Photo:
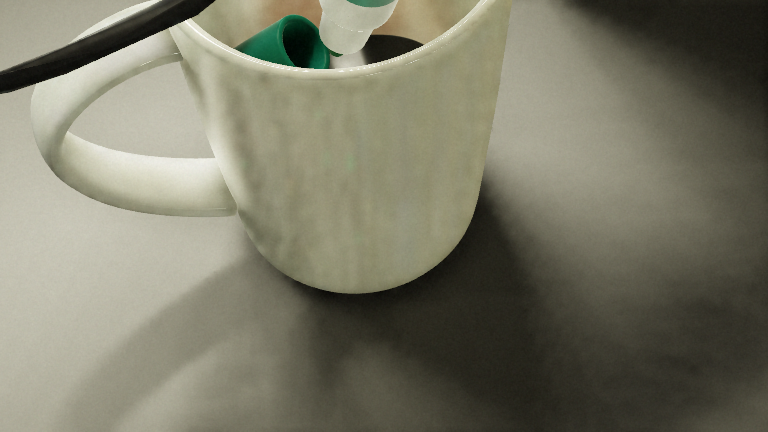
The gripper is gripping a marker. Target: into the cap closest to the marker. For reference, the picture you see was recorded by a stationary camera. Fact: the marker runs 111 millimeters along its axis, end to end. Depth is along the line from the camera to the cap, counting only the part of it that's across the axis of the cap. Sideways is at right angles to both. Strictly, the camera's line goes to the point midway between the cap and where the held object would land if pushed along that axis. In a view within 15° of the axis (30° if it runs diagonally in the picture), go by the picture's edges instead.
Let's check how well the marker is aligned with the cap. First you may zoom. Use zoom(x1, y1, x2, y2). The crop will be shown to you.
zoom(200, 0, 430, 230)
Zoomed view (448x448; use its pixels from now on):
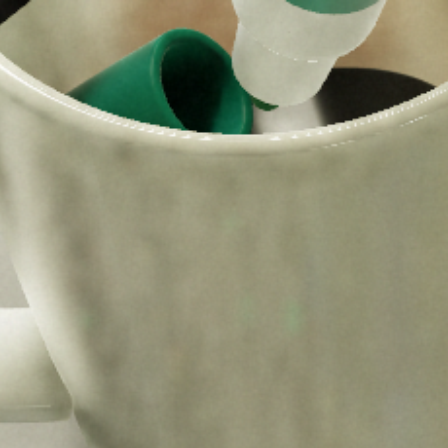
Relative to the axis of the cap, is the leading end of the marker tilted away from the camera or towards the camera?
away
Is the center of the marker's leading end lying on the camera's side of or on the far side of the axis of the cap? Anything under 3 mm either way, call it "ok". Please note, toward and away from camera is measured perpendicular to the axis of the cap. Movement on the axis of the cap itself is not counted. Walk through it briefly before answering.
Leading end at (264, 100), cap at (204, 91)
Gap along the axis ≈ 3.4 mm
Pushed straight in, it lands at (246, 112)
Its miss has a component of 23.5 px away from the camera
Scale that way ≈ 5.51 px/mm
Offset = 23.5 / 5.51 = 4.3 mm
Final answer: far side
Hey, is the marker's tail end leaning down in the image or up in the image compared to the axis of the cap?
up
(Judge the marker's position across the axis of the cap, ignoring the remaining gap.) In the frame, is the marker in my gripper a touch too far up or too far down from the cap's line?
down
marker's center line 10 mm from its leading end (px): (282, 53)
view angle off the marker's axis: 36°
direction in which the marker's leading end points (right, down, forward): [-0.22, 0.49, 0.84]
